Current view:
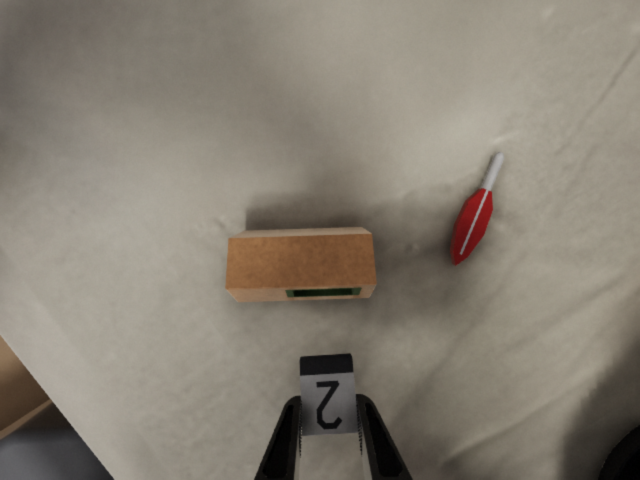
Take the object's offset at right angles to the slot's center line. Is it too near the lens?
No
